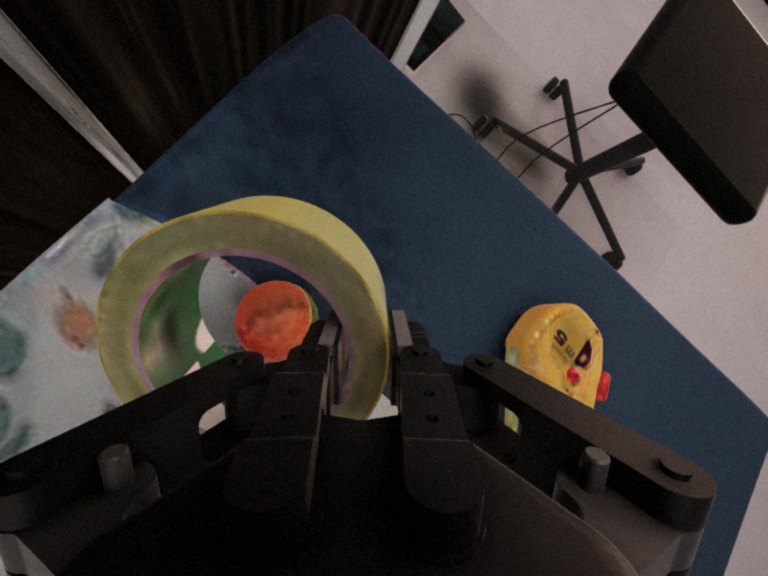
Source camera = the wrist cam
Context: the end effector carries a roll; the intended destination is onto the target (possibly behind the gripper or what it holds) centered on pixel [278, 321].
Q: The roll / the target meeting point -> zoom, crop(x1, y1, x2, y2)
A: crop(130, 130, 450, 450)
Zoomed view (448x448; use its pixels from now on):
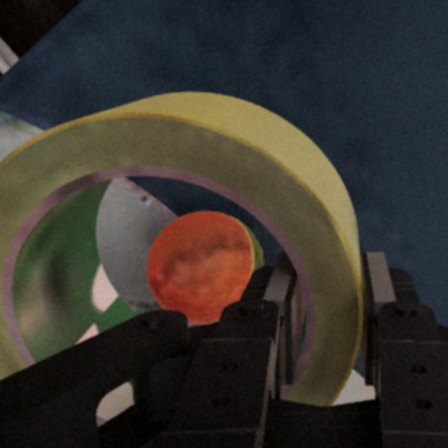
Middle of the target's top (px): [207, 267]
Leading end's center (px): [207, 247]
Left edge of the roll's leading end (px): [51, 231]
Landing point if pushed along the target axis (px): [205, 249]
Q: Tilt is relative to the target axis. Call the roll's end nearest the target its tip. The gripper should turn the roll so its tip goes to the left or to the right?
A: So the tip goes to the left.
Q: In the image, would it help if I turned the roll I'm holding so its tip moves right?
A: No
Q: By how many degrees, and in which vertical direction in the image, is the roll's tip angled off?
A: 24° up
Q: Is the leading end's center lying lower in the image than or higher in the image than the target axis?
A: Higher
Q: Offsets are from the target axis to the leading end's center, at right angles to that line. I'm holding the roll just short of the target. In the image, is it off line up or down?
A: up
